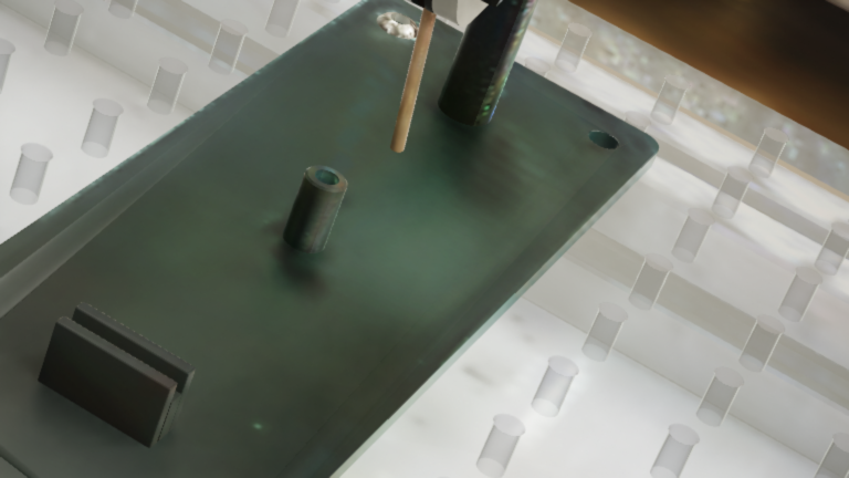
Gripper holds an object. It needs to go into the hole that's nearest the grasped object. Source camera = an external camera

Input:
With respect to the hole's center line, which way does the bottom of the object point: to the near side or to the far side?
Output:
near side
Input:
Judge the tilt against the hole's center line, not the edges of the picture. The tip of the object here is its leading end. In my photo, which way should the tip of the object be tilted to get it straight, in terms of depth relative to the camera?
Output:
Away from the camera
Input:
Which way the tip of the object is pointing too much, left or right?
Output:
It points too much to the right.
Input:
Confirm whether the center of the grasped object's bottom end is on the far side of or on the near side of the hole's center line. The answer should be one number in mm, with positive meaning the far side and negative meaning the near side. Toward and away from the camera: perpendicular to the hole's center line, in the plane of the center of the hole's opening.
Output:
-0.4
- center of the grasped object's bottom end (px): (396, 149)
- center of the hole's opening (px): (326, 177)
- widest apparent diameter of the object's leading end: 14 px
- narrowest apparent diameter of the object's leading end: 6 px
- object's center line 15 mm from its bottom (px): (415, 73)
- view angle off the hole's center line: 60°
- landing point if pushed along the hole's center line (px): (378, 197)
